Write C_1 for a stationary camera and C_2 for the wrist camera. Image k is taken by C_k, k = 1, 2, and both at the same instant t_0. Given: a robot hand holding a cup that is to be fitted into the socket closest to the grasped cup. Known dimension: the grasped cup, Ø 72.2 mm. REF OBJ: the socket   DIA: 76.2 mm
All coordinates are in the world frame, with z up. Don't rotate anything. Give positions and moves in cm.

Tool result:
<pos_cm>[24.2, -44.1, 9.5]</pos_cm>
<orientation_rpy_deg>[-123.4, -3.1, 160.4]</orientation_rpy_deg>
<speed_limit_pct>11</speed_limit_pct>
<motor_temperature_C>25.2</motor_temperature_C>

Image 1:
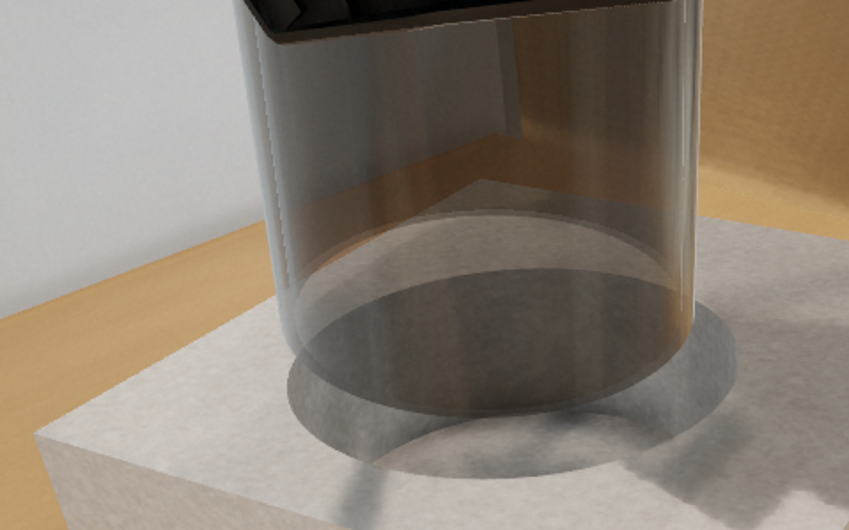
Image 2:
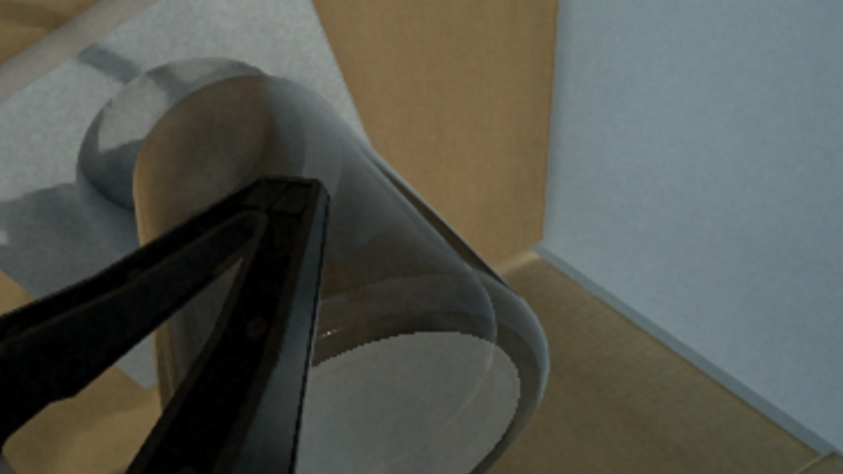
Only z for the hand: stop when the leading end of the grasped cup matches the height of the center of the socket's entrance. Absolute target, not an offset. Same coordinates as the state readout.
[24.2, -44.1, 9.1]
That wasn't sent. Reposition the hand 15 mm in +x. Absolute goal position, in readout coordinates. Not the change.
[25.7, -44.1, 9.5]
